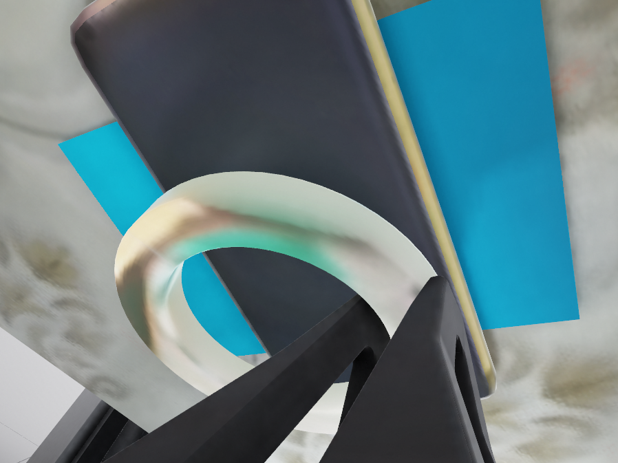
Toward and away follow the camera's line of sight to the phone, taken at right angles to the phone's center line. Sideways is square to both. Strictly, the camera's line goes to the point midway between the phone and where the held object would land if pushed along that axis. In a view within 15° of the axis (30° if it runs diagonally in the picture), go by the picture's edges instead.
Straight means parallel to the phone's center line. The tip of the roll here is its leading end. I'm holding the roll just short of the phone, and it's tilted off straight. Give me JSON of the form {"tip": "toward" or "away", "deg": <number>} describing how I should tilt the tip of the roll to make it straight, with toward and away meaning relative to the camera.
{"tip": "away", "deg": 4}
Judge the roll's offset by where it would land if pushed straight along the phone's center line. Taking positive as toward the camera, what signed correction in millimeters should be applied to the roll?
+6.5 mm
